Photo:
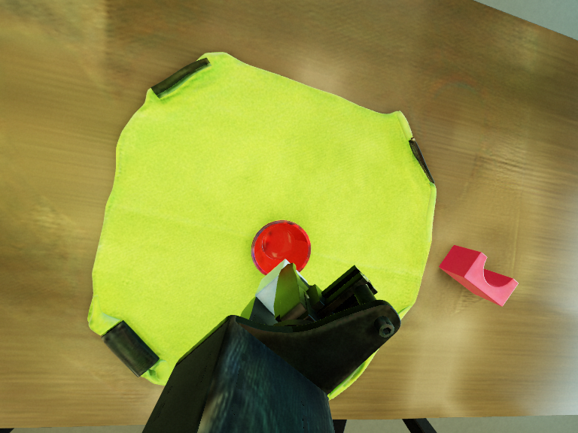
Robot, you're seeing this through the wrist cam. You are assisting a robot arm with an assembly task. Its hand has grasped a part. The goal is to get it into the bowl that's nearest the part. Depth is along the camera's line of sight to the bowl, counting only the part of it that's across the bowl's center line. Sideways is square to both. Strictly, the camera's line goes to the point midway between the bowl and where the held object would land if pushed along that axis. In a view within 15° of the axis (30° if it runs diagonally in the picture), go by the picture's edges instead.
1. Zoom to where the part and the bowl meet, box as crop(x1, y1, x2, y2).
crop(250, 190, 410, 350)
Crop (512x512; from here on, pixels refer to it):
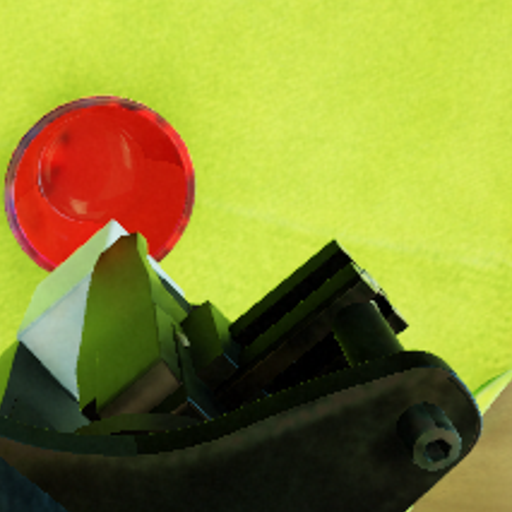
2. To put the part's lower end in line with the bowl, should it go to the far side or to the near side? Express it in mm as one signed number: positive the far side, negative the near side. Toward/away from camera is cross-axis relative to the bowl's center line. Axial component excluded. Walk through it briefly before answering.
Leading end at (109, 288), bowl at (102, 192)
Gap along the axis ≈ 15.9 mm
Pushed straight in, it lands at (100, 262)
Its miss has a component of 63.9 px to the far side
Scale that way ≈ 3.91 px/mm
Offset = 63.9 / 3.91 = 16.3 mm
Answer: -16.3
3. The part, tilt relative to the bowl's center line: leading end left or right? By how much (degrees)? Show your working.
Leading end at (109, 288)
10 mm back along its center line: (105, 309)
If it were straight, that would be at (116, 307)
The difference has a component of 10.6 px left
At about 4.8 px/mm, that's 10.6 / 4.8 = 2.2 mm
Its back end leans asin(2.2 / 10) = 13° that way, so its leading end points right
Answer: Right, 13°
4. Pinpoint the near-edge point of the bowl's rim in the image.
(69, 112)
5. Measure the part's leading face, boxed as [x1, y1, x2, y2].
[35, 216, 185, 357]
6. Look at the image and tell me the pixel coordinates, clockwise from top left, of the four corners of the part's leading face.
(35, 285), (114, 216), (185, 291), (105, 357)
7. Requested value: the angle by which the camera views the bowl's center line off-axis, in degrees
17°
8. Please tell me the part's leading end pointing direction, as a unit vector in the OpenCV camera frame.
[0.06, -0.15, 0.99]
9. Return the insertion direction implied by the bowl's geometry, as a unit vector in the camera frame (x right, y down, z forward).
[-0.16, -0.11, 0.98]
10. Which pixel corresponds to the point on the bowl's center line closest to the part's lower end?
(111, 211)
